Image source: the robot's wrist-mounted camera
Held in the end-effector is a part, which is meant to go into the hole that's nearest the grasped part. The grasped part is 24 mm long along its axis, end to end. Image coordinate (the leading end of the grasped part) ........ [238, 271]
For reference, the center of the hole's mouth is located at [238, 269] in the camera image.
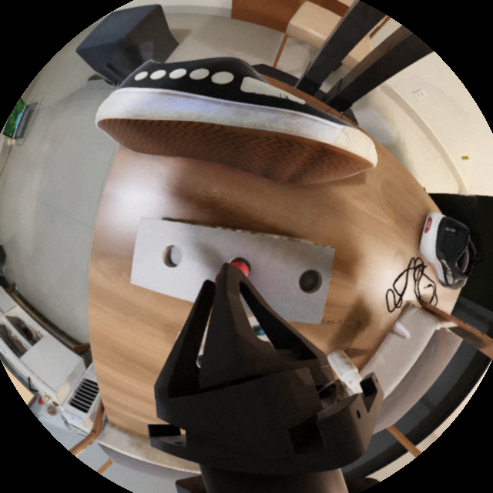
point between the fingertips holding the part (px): [222, 275]
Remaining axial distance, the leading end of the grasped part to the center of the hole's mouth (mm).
Unclear when looking along the axis: about 0 to 11 mm. A look from the side would help.
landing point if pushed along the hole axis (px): [239, 271]
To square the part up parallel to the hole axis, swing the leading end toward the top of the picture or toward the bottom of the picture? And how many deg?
Unclear from this view: probably between 16° up and 57° down. I'd look again from closer, or from another side.
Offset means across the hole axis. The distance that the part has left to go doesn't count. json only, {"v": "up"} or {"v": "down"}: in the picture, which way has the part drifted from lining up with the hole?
{"v": "down"}
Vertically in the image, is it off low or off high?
Low
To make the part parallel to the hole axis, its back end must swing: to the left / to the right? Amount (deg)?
Can't tell exactly from this view: somewhere between 3° left and 71° right. I'd look again from closer, or from another side.
